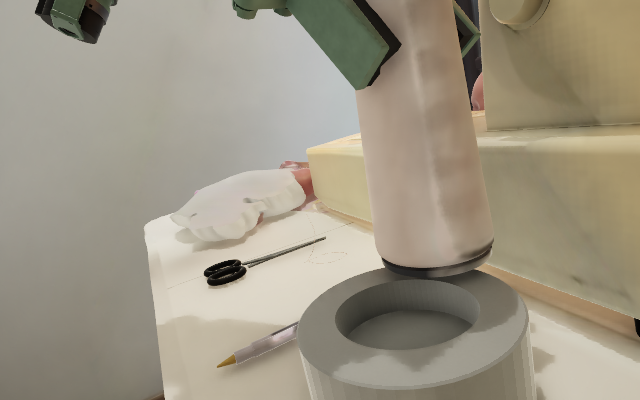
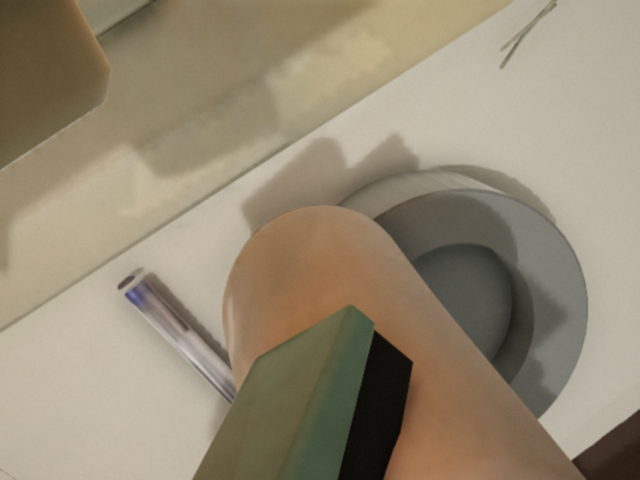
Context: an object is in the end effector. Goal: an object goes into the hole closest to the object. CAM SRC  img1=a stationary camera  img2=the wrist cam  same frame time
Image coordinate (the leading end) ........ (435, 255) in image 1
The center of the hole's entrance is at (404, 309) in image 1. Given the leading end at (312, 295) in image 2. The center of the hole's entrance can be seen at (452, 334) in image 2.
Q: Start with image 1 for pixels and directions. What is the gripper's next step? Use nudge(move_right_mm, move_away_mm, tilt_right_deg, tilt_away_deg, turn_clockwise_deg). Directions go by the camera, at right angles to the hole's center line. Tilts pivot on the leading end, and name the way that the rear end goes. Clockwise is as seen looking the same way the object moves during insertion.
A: nudge(-17.2, -43.4, 0, 0, 0)
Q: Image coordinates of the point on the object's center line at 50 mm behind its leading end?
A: (420, 158)
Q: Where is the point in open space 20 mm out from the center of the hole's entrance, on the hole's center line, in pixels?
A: (396, 264)
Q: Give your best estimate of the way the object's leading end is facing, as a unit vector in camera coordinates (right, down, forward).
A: [0.20, 0.95, 0.22]
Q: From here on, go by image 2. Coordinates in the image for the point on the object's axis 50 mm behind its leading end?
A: (351, 373)
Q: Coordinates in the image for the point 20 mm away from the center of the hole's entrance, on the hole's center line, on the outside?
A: (478, 362)
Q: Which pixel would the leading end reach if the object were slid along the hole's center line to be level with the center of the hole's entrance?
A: (311, 292)
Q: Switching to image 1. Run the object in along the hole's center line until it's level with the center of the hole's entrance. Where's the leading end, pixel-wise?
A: (435, 261)
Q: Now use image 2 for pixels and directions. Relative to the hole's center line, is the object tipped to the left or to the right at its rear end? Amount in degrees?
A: 0°
